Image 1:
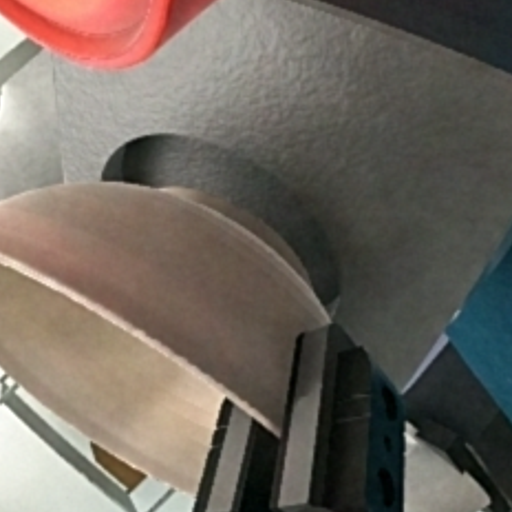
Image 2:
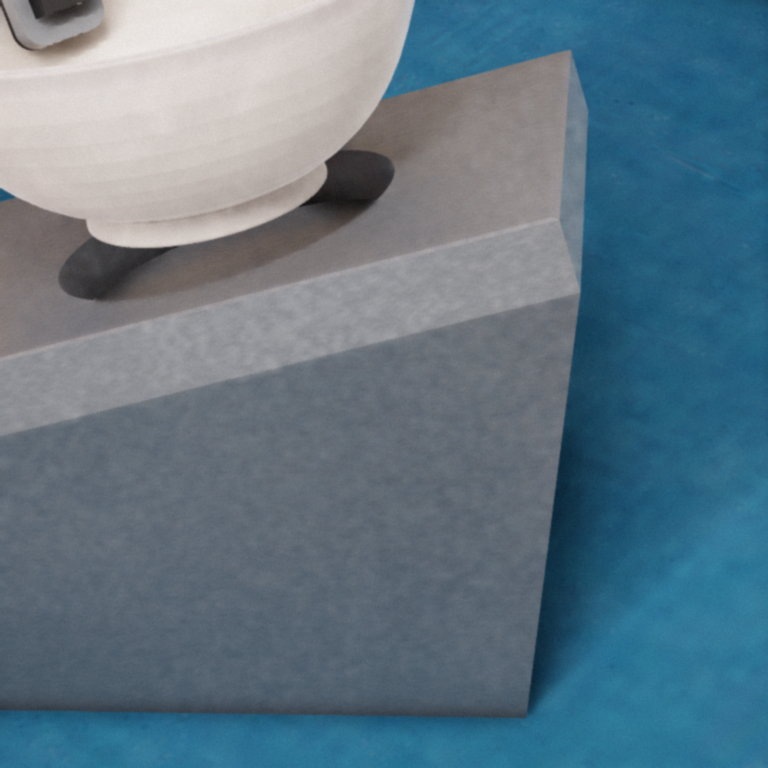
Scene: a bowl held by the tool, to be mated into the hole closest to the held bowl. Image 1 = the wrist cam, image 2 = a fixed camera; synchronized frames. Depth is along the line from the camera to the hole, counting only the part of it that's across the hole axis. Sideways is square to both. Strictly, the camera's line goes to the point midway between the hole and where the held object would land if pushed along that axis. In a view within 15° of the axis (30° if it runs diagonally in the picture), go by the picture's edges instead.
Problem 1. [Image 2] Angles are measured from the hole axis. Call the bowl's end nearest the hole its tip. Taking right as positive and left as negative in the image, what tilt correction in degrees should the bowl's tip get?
5.5°
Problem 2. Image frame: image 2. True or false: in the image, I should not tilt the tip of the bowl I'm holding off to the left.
True
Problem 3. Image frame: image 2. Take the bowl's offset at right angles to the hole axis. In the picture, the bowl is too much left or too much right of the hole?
Too much left
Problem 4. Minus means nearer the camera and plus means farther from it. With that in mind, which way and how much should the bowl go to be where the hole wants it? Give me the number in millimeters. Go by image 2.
-6.1 mm
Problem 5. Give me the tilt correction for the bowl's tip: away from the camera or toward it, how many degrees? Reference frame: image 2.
Toward the camera, 3.1°
